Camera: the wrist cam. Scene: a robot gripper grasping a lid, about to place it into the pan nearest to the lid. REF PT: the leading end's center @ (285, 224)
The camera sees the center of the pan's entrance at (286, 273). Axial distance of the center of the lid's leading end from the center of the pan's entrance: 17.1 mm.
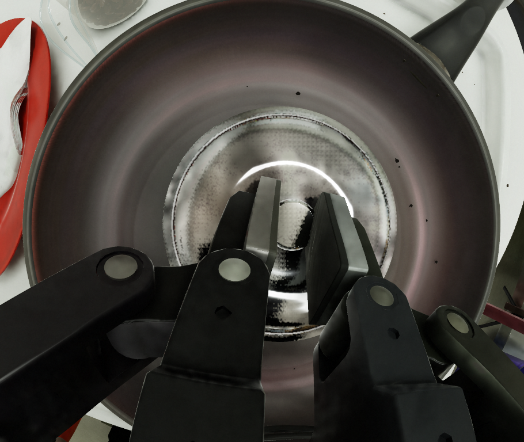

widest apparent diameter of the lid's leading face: 233 px
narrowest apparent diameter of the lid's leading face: 230 px
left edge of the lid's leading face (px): (163, 226)
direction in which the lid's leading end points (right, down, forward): [-0.16, 0.01, 0.99]
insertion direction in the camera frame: [-0.18, -0.10, 0.98]
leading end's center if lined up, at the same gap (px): (292, 285)
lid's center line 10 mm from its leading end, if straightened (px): (289, 227)
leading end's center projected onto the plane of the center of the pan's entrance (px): (280, 220)
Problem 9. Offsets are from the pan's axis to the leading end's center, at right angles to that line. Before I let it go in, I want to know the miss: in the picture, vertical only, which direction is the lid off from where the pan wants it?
Up
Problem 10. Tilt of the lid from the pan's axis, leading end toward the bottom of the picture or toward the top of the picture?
down
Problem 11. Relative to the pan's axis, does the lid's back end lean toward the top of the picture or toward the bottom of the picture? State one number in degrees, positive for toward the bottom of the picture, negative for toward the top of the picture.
-6
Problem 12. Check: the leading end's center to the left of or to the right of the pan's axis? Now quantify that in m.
0.0026 m left
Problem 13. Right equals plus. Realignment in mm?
2.6 mm
